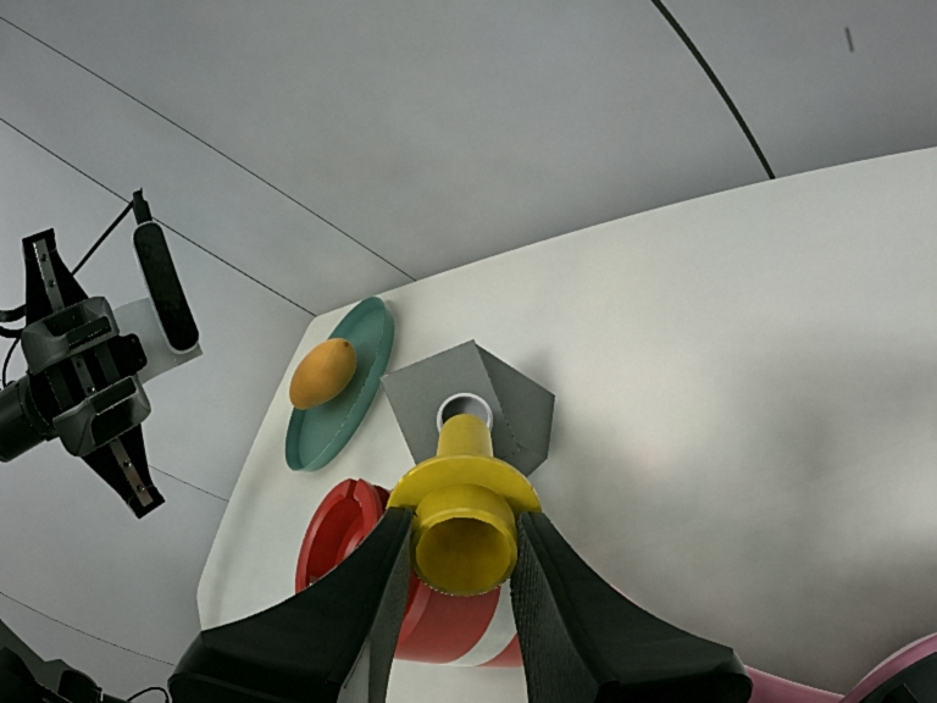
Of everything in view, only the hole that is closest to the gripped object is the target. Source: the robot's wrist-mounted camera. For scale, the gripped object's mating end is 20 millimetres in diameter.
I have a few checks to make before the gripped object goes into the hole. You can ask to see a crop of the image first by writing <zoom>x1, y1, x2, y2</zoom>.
<zoom>360, 330, 550, 520</zoom>
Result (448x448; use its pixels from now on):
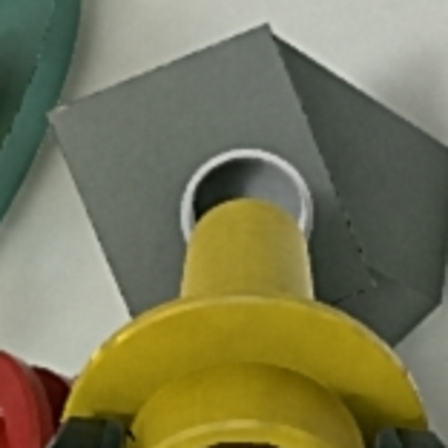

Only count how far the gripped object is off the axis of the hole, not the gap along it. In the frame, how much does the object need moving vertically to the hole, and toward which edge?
4.4 mm, toward the top edge

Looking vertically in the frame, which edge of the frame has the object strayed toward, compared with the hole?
The bottom edge

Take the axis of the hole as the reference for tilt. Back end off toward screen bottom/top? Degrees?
Toward screen bottom, 13°

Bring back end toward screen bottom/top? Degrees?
Toward screen top, 13°

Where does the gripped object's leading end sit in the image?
[247, 253]

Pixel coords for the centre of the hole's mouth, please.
[247, 215]

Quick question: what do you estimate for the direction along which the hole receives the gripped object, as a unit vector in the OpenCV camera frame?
[-0.01, 0.03, 1.00]

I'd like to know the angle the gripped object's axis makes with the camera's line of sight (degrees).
22

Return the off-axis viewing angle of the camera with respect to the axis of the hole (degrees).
7

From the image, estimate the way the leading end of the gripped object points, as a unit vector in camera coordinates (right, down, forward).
[0.00, -0.19, 0.98]

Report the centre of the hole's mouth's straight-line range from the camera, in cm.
19.9 cm

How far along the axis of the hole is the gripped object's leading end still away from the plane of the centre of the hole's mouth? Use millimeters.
Unclear from nearly end-on: about 5 to 26 mm. A look from the side would settle it.

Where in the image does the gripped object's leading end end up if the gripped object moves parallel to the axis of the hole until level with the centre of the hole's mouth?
[247, 238]

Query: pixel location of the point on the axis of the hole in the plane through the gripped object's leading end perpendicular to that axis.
[246, 227]

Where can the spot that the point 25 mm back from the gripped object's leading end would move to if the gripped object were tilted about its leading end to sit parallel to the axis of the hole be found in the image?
[247, 281]
